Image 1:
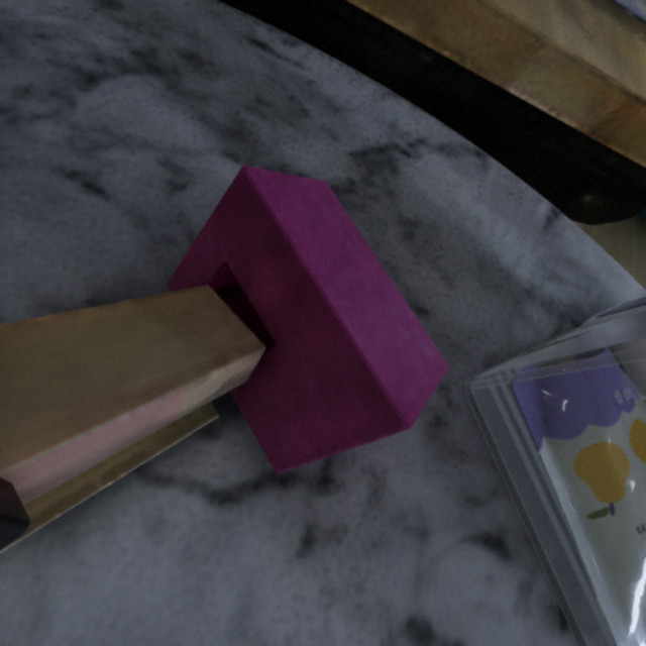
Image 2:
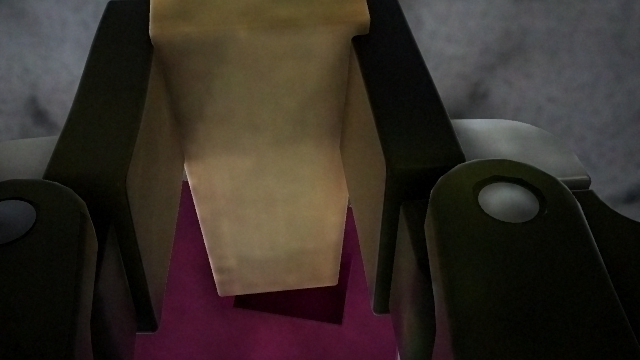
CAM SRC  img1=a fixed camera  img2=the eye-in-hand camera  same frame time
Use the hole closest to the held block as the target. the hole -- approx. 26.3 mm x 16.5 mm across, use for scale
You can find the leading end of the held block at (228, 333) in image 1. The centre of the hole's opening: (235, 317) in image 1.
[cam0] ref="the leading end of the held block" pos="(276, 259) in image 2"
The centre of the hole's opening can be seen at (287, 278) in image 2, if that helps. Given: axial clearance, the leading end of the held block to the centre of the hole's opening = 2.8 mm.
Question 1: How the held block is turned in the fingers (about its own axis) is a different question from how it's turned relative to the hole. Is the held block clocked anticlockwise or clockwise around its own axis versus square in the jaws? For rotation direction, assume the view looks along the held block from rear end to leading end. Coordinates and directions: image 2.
anticlockwise
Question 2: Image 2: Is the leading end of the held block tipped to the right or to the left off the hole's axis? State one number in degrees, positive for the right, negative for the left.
+1
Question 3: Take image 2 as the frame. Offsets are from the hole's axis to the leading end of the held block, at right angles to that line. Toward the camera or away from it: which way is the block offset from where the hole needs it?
Away
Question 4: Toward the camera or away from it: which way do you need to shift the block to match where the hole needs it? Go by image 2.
Toward
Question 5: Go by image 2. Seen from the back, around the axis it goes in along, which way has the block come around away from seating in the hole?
Counterclockwise
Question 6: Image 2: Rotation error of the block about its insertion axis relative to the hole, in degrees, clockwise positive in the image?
-16
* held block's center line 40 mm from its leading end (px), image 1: (43, 400)
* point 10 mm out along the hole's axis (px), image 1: (204, 326)
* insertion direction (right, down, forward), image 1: [0.55, -0.25, 0.80]
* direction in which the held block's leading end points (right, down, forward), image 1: [0.54, -0.26, 0.80]
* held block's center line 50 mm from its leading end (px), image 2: (265, 111)
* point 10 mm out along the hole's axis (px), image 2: (287, 257)
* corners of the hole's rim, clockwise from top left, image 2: (235, 234), (353, 253), (343, 325), (217, 304)
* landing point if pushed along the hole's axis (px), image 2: (276, 265)
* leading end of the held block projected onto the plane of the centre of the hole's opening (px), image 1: (236, 330)
